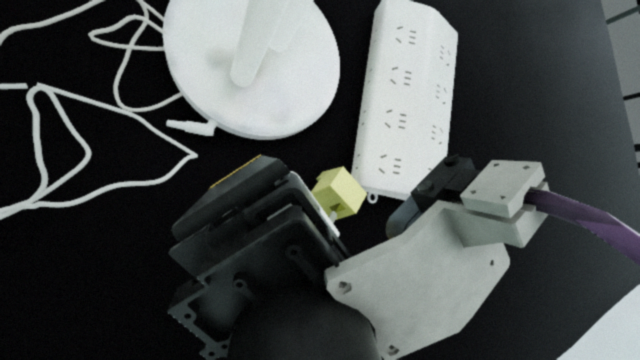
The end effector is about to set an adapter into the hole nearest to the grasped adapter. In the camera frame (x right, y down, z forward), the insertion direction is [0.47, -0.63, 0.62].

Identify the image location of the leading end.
(328, 213)
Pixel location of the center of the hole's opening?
(337, 208)
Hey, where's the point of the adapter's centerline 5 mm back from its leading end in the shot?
(326, 218)
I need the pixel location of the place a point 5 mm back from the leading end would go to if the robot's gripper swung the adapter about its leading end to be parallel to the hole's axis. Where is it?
(326, 218)
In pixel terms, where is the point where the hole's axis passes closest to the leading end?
(332, 215)
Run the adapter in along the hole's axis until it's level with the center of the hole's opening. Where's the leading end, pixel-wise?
(333, 206)
